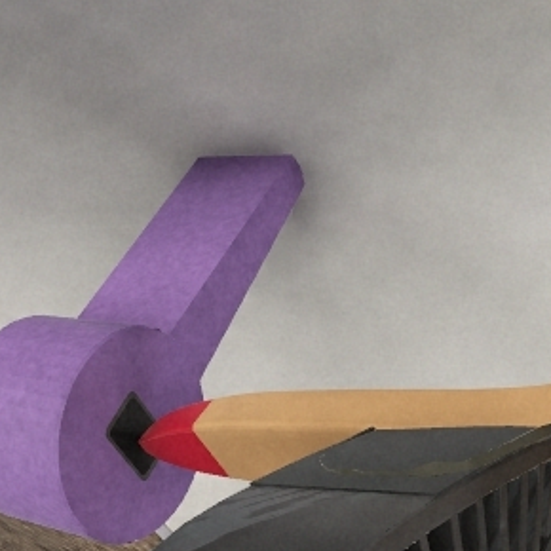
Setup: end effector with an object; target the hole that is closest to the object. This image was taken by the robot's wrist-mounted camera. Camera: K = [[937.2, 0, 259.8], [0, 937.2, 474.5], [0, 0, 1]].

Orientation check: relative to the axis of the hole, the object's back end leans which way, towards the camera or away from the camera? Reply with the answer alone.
towards
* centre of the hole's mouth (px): [138, 437]
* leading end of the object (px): [149, 439]
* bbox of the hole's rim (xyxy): [108, 394, 166, 477]
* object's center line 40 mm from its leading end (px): [318, 438]
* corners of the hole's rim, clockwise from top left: [132, 394], [166, 439], [143, 477], [108, 434]
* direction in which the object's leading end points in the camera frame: [-0.66, -0.02, 0.75]
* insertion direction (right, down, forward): [-0.82, -0.17, 0.54]
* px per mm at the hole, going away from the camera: 3.9
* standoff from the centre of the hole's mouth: 2.5 mm
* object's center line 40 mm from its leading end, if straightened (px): [360, 480]
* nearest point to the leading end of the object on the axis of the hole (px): [149, 439]
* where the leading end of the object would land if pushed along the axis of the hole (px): [138, 437]
